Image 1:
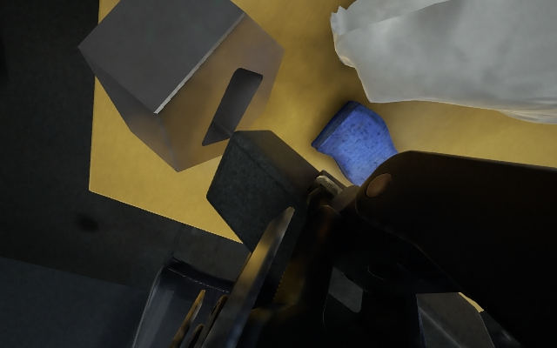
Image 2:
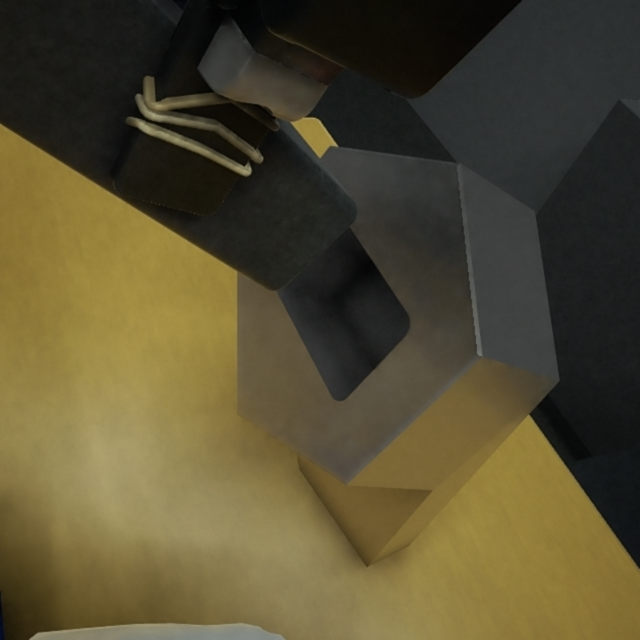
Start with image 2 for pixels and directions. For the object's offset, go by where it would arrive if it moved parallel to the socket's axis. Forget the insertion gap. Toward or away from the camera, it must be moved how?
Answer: Toward the camera
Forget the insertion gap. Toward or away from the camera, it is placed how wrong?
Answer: Too far away from the camera
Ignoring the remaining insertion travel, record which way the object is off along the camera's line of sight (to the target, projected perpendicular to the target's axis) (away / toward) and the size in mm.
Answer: Away, 10 mm
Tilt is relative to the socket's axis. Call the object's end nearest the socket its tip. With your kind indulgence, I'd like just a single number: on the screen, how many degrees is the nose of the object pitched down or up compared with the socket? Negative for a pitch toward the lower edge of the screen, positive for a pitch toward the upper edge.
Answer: -10°
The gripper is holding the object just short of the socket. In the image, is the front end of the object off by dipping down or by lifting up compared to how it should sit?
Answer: down
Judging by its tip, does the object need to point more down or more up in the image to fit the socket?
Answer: up
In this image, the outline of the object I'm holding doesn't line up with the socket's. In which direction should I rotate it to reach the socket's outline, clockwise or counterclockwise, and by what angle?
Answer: Clockwise, 2°.
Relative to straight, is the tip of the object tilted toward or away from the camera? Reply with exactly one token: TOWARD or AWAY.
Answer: AWAY
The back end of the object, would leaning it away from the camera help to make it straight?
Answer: Yes
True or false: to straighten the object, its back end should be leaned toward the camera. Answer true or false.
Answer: false
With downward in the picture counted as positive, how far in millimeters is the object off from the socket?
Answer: -21 mm
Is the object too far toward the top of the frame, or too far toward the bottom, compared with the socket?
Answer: Too far toward the top
